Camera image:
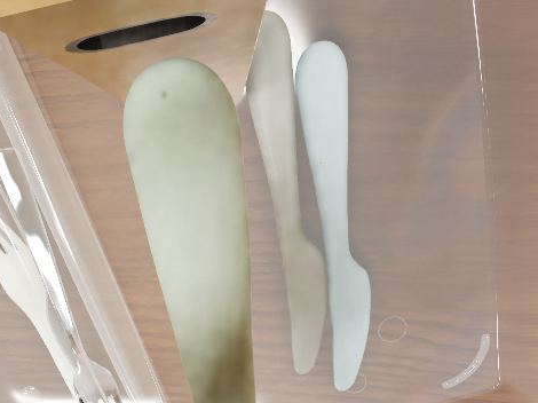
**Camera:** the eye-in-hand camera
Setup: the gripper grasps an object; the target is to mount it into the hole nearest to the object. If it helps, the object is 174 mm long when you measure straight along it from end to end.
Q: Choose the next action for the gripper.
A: Tilt the object's tail end 11.0° away from the camera, pivoting on its leading end. Shift the object 4.1 mm left and 3.2 mm toward the camera. Then guide it straight in.
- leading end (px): (169, 60)
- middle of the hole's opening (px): (140, 33)
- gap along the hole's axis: 4.1 mm
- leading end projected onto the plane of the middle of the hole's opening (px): (164, 34)
